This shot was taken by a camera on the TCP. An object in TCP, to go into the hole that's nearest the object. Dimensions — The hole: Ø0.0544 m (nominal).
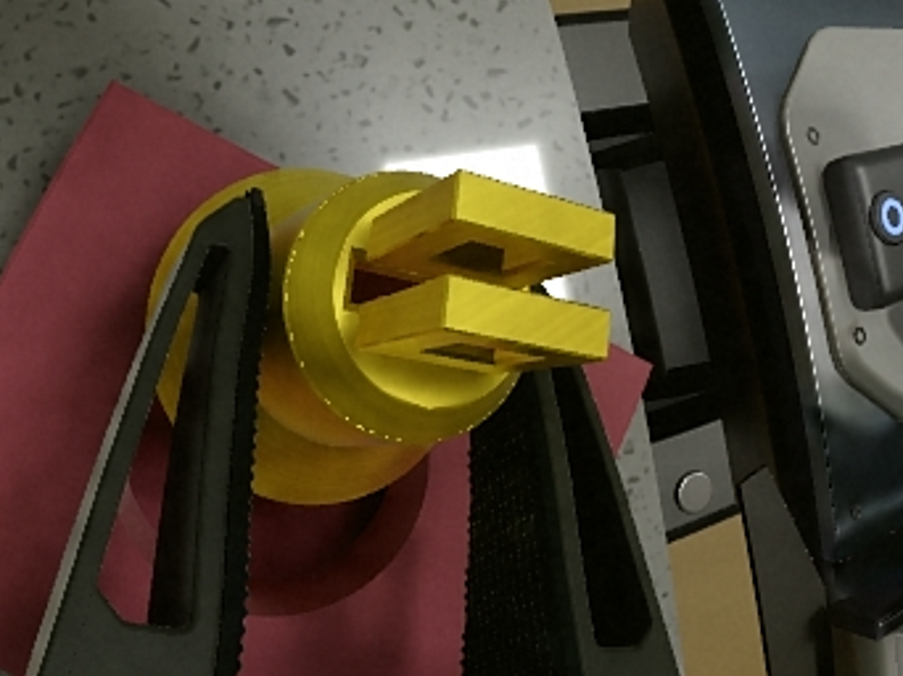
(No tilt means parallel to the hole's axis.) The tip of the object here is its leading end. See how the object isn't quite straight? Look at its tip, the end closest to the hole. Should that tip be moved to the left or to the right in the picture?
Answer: Right
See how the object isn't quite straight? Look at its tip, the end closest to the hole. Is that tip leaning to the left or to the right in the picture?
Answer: Left
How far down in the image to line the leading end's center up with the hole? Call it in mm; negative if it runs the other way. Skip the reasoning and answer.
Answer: 21.6
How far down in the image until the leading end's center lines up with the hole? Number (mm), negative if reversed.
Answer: 21.6
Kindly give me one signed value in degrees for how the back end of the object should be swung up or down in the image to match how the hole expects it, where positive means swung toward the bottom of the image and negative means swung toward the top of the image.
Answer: +4°
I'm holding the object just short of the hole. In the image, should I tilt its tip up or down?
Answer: Up
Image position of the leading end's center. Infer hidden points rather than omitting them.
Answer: [316, 333]
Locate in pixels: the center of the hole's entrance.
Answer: [271, 462]
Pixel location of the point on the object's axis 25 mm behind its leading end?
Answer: [380, 315]
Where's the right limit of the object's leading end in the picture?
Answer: [466, 337]
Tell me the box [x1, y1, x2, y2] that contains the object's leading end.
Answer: [146, 168, 465, 503]
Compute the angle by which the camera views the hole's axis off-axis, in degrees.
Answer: 9
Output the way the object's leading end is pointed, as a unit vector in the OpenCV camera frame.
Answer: [-0.40, 0.23, 0.89]
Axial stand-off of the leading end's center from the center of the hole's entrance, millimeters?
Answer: Unclear when looking along the axis: roughly 3 to 18 mm. A look from the side would settle it.
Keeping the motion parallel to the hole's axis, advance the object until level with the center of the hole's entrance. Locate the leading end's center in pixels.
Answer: [308, 335]
